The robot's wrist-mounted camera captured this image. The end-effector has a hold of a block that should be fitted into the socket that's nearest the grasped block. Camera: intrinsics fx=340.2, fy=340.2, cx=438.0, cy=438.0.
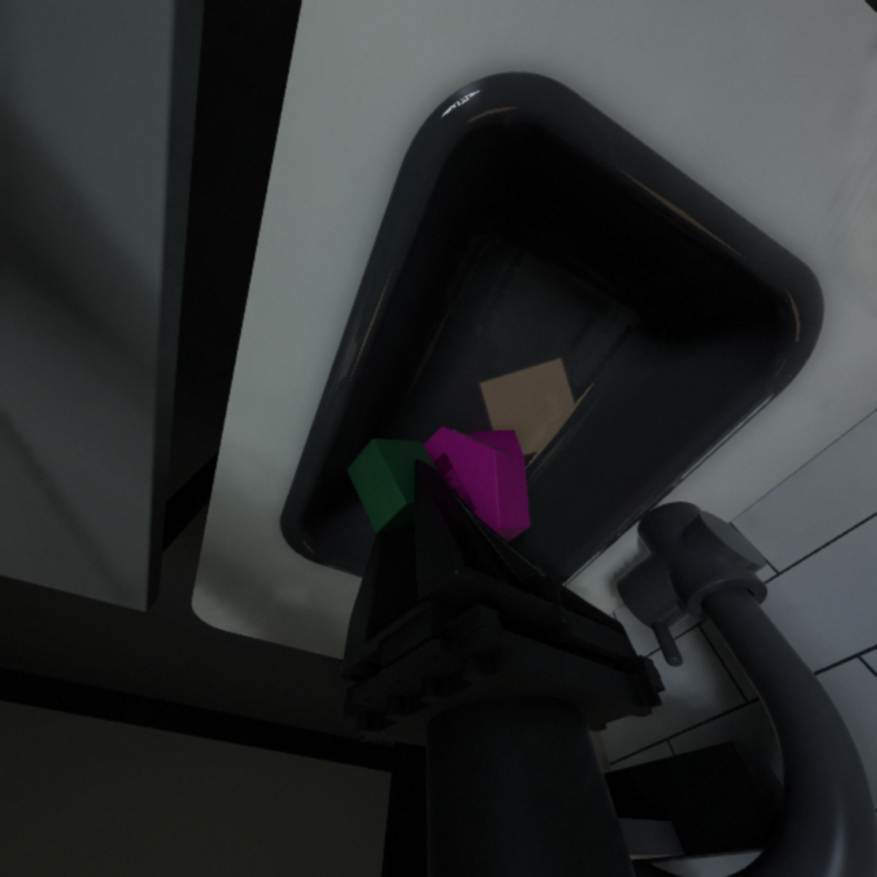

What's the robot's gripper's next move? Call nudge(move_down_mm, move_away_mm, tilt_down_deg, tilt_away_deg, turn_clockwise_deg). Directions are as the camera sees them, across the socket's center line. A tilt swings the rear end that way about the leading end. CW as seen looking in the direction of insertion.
nudge(5.1, -10.7, -7, 1, 0)
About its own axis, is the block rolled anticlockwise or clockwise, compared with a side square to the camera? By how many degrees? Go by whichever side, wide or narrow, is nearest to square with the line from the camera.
Anticlockwise, 32°
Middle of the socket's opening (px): (443,492)
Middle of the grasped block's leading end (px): (422,481)
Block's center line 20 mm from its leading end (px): (397,483)
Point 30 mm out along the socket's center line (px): (406,489)
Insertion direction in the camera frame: [0.62, 0.18, 0.76]
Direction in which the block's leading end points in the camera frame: [0.62, 0.05, 0.78]
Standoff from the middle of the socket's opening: 6.8 mm
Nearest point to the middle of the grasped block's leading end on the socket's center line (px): (436,492)
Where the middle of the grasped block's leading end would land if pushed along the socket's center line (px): (430,482)
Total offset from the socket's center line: 11.8 mm
